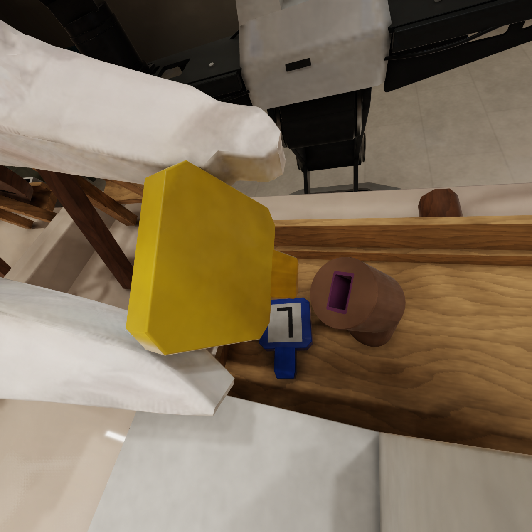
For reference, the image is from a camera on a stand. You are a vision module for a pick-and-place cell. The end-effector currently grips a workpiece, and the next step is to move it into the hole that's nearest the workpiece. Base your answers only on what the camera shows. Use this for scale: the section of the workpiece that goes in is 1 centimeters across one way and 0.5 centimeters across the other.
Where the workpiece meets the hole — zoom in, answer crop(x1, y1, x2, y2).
crop(110, 160, 370, 420)
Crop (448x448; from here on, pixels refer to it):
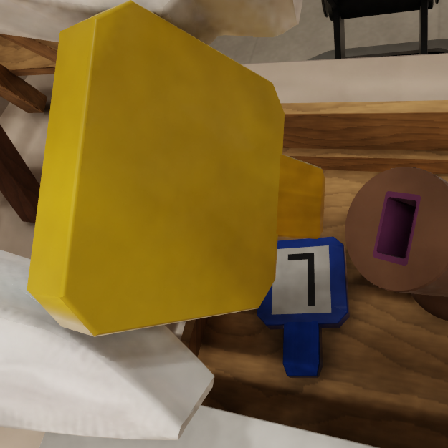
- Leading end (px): (315, 204)
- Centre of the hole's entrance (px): (396, 227)
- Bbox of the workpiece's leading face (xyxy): [302, 174, 328, 236]
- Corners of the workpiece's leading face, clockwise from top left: (304, 175), (328, 174), (326, 236), (302, 234)
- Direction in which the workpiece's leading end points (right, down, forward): [0.57, 0.14, 0.81]
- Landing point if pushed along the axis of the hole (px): (405, 231)
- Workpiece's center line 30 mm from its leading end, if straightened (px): (125, 149)
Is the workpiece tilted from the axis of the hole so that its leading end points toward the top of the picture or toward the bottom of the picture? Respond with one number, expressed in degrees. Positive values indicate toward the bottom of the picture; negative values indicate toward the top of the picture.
-2.4
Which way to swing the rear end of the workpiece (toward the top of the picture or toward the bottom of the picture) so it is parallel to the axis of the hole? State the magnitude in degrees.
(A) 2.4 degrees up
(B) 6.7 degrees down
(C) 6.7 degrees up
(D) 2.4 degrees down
A
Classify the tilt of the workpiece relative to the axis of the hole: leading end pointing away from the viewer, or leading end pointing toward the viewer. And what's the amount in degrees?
Away, 12.1 degrees
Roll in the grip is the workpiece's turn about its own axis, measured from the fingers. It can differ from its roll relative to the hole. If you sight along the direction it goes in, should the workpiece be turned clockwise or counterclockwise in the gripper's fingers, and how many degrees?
Clockwise, 9.6 degrees
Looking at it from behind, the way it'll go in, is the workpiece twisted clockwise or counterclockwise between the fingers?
counterclockwise
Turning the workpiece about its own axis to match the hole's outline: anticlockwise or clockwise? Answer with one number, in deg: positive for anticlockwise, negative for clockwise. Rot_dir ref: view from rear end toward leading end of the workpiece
-9.1
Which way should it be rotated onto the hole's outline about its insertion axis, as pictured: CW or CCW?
CW
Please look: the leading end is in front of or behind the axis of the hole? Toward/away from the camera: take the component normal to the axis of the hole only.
In front
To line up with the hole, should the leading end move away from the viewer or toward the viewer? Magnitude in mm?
Away, 2.1 mm
